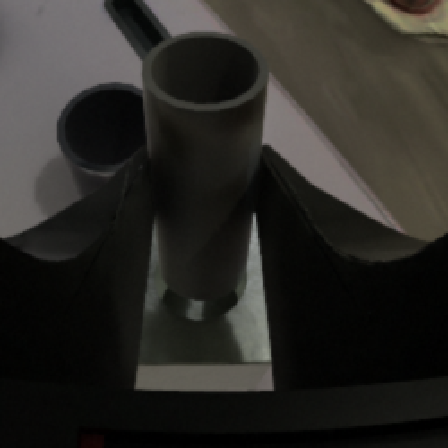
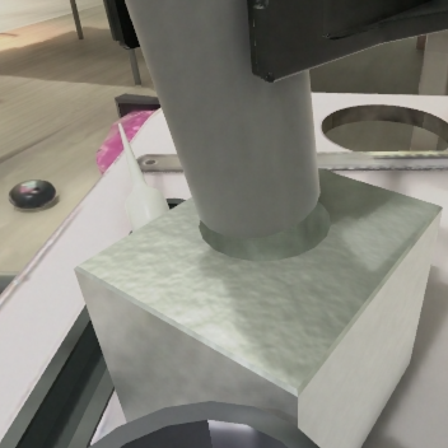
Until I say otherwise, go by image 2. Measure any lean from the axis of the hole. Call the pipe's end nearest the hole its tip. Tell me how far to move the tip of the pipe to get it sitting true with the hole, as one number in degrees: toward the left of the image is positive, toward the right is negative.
7°

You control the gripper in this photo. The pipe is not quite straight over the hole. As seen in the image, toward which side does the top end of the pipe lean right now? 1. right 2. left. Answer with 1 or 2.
2

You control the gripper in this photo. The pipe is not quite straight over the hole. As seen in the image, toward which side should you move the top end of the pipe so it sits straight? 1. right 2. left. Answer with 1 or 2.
1

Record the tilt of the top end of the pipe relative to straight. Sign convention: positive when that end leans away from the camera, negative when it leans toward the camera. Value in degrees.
-9°

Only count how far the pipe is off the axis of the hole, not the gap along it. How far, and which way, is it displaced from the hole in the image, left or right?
1.4 mm left

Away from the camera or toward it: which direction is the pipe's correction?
Away from the camera.

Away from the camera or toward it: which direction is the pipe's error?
Toward the camera.

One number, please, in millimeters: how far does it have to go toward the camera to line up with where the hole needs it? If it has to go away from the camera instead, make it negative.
-0.8 mm
